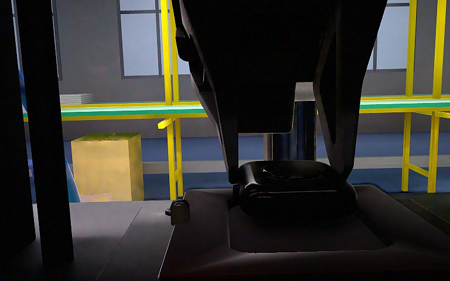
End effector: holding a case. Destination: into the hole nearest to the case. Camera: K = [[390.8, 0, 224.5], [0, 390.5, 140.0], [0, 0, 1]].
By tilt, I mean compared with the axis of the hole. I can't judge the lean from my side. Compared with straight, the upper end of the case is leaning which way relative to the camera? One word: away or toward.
toward

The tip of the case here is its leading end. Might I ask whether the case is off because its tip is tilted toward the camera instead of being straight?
No

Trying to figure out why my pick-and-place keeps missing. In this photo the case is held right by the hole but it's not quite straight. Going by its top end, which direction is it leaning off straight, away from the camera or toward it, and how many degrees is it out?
Toward the camera, 2°

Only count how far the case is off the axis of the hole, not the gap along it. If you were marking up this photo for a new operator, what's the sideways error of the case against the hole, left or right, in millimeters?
Left, 2.2 mm

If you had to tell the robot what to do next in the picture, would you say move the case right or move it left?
I'd say move it right.

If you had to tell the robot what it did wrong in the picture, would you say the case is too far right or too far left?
I'd say it's too far left.

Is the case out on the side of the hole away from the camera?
Yes

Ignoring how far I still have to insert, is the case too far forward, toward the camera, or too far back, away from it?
It's too far back.
